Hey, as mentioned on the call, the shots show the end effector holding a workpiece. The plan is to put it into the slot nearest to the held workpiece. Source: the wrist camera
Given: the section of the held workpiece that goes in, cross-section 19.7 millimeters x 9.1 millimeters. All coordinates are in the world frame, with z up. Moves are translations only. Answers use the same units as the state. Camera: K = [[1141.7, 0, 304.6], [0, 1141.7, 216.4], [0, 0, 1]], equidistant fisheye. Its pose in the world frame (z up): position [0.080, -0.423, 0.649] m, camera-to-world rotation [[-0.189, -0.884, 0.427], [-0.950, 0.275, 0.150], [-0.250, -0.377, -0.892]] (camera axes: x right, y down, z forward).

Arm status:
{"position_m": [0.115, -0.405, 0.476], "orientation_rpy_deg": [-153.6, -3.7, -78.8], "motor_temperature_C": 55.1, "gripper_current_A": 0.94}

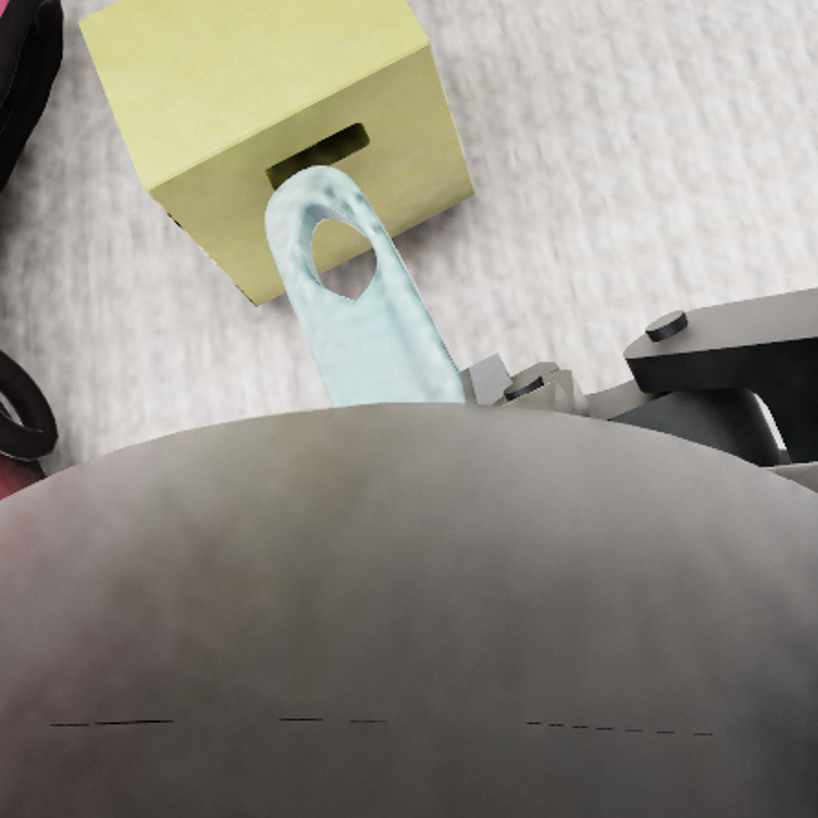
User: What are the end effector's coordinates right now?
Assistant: [0.115, -0.405, 0.476]
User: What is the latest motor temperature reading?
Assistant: 55.1 C
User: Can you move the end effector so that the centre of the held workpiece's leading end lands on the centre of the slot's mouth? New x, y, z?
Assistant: [0.122, -0.408, 0.470]
